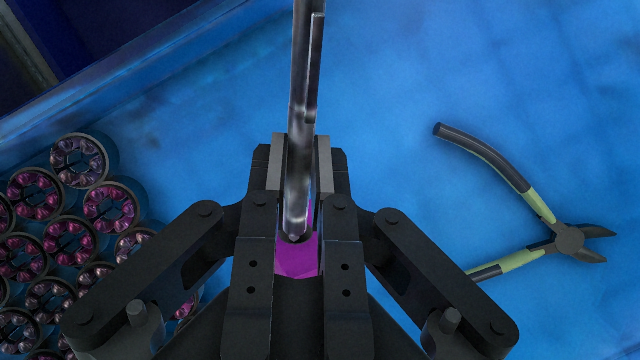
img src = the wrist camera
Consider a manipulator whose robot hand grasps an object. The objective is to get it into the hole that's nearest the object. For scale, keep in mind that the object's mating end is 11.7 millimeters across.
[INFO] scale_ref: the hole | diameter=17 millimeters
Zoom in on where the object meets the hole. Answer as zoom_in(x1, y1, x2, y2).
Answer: zoom_in(230, 170, 350, 290)
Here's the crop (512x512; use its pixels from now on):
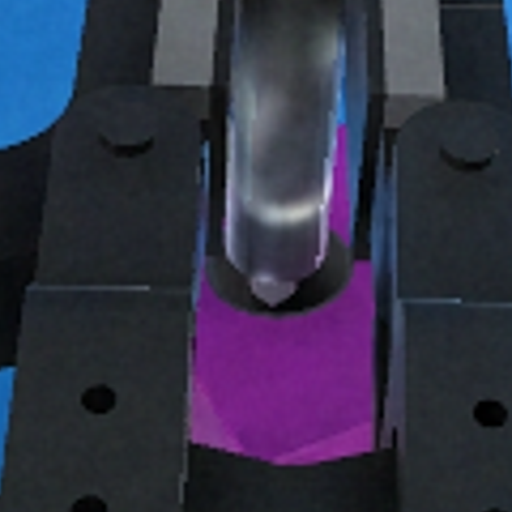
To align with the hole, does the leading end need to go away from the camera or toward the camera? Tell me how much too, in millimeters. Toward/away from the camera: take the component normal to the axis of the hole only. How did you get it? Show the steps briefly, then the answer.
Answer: Leading end at [271, 303], hole at [279, 265]
Gap along the axis ≈ 1.8 mm
Pushed straight in, it lands at [272, 313]
Its miss has a component of 48.0 px toward the camera
Scale that way ≈ 5.7 px/mm
Offset = 48.0 / 5.7 = 8.4 mm
=> Away, 8.4 mm
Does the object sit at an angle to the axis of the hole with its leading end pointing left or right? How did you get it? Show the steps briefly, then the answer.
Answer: Leading end at [271, 303]
30 mm back along its center line: [283, 124]
If it were straight, that would be at [267, 110]
The difference has a component of 16.2 px right
At about 9.0 px/mm, that's 16.2 / 9.0 = 1.8 mm
Its tail end leans asin(1.8 / 30) = 3° that way, so its leading end points left
=> Left
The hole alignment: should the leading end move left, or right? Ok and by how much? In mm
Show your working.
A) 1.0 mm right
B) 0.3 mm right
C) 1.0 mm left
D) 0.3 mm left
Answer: Leading end at [271, 303], hole at [279, 265]
Gap along the axis ≈ 1.8 mm
Pushed straight in, it lands at [272, 313]
Its miss has a component of 8.5 px left
Scale that way ≈ 8.13 px/mm
Offset = 8.5 / 8.13 = 1.0 mm
=> A
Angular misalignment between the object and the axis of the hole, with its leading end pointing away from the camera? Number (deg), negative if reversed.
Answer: +5
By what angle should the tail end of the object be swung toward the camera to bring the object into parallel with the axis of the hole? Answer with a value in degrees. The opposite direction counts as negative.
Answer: -5
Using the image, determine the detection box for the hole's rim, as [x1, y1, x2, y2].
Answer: [211, 219, 347, 313]
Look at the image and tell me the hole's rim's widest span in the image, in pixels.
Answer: 136 px
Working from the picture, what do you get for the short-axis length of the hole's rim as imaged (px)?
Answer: 94 px
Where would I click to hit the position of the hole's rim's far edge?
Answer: [278, 219]
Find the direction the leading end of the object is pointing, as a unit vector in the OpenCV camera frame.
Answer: [-0.08, 0.75, 0.66]
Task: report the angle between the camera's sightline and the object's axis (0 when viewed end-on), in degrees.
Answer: 41°
